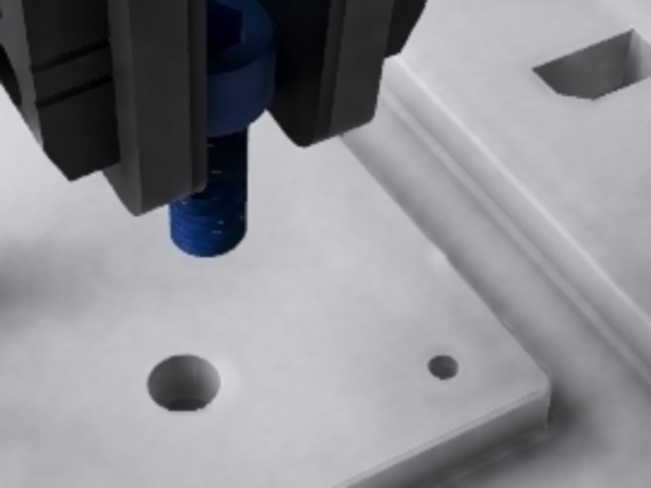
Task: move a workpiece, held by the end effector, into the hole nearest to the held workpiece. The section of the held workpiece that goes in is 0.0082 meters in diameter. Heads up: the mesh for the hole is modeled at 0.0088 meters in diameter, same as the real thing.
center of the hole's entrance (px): [184, 382]
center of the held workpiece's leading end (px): [208, 228]
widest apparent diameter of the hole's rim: 72 px
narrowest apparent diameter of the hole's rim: 56 px
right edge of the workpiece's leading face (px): [247, 226]
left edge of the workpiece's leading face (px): [168, 230]
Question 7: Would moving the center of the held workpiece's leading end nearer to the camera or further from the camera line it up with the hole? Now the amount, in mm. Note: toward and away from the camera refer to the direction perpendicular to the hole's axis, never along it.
3.5 mm further
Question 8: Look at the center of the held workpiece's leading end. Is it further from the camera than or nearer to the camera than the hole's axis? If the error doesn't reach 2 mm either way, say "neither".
nearer
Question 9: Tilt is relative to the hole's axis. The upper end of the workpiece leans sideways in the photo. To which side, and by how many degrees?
Right, 2°
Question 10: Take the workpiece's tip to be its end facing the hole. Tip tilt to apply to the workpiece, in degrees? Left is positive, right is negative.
-2°
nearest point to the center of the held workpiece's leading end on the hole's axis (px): [168, 208]
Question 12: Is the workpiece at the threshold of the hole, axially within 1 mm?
no
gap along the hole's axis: 30.0 mm
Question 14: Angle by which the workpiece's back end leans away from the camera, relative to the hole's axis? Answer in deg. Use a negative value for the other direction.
-4
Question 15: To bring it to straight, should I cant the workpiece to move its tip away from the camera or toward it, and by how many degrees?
Tip toward the camera, 4°
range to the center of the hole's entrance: 18.3 cm
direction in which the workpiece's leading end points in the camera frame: [-0.01, 0.59, 0.81]
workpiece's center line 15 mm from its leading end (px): [207, 128]
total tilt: 5 deg
